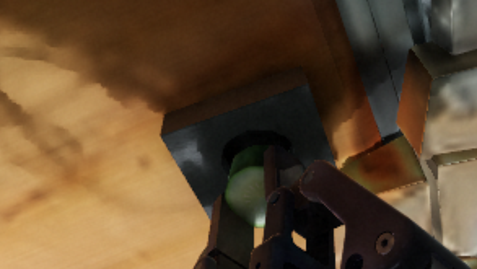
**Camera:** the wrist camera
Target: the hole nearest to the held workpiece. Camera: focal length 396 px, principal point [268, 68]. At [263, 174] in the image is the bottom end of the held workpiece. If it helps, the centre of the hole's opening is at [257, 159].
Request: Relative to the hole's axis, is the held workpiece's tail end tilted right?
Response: No
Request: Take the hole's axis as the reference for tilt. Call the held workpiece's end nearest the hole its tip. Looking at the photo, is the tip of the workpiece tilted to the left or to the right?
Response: To the right.
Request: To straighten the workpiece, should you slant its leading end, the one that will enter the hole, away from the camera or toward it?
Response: toward
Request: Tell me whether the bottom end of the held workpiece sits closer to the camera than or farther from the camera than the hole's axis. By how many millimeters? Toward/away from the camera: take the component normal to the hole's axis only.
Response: Farther, 5.2 mm
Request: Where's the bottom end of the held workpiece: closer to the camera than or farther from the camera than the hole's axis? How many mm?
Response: Farther, 5.2 mm
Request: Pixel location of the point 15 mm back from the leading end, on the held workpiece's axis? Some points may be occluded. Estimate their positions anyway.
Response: [261, 191]
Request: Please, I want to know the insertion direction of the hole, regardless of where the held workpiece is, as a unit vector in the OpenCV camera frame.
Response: [-0.12, -0.45, 0.88]
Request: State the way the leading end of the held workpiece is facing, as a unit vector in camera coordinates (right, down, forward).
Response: [0.05, -0.30, 0.95]
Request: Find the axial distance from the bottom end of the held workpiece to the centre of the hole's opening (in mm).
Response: 6.7 mm
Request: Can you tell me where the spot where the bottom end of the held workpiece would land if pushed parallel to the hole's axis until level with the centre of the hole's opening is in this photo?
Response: [261, 166]
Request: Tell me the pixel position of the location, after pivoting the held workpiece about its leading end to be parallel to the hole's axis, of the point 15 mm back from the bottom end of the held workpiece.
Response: [266, 195]
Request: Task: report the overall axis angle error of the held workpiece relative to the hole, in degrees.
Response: 13 degrees
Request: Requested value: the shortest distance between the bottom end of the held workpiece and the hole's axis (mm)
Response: 5.4 mm
